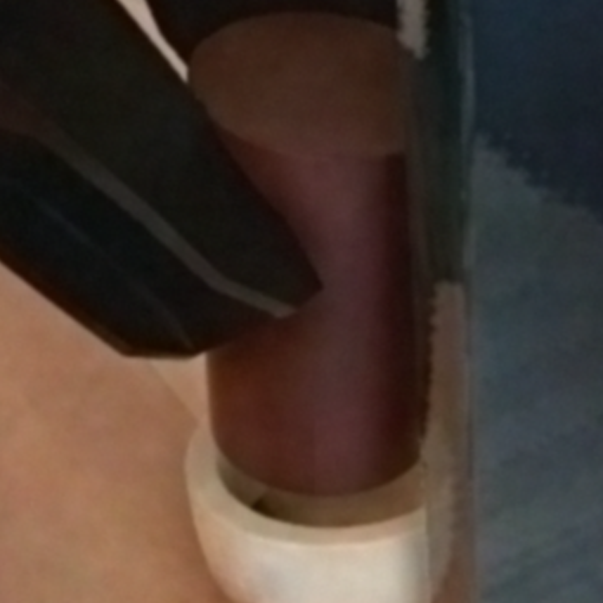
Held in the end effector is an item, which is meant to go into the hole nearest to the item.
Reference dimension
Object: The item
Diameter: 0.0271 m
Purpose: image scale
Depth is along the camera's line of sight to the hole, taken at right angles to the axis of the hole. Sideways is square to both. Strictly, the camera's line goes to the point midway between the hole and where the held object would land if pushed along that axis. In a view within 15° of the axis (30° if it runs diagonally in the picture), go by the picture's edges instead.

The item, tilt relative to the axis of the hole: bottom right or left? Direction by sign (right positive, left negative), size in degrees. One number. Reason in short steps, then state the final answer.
Bottom at [324, 420]
50 mm back along its center line: [328, 86]
If it were straight, that would be at [262, 54]
The difference has a component of 59.4 px right
At about 9.99 px/mm, that's 59.4 / 9.99 = 5.9 mm
Its top leans asin(5.9 / 50) = 7° that way, so its bottom points left
So: -7
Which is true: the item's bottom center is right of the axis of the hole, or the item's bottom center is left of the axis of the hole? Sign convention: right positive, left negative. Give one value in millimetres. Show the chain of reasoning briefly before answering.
Bottom at [324, 420], hole at [349, 442]
Gap along the axis ≈ 5.9 mm
Pushed straight in, it lands at [330, 455]
Its miss has a component of 20.8 px left
Scale that way ≈ 8.03 px/mm
Offset = 20.8 / 8.03 = 2.6 mm
So: -2.6
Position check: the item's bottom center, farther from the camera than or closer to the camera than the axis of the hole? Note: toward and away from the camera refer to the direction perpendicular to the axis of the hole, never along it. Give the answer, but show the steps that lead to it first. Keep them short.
Bottom at [324, 420], hole at [349, 442]
Gap along the axis ≈ 5.9 mm
Pushed straight in, it lands at [330, 455]
Its miss has a component of 10.1 px closer to the camera
Scale that way ≈ 4.77 px/mm
Offset = 10.1 / 4.77 = 2.1 mm
So: Closer
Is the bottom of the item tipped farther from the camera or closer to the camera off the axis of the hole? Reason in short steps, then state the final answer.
Bottom at [324, 420]
50 mm back along its center line: [328, 86]
If it were straight, that would be at [262, 54]
The difference has a component of 29.0 px closer to the camera
At about 4.31 px/mm, that's 29.0 / 4.31 = 6.7 mm
Its top leans asin(6.7 / 50) = 8° that way, so its bottom points farther from the camera
So: Farther
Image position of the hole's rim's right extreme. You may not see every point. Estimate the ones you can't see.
[476, 425]
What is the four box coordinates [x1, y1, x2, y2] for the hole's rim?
[216, 369, 477, 525]
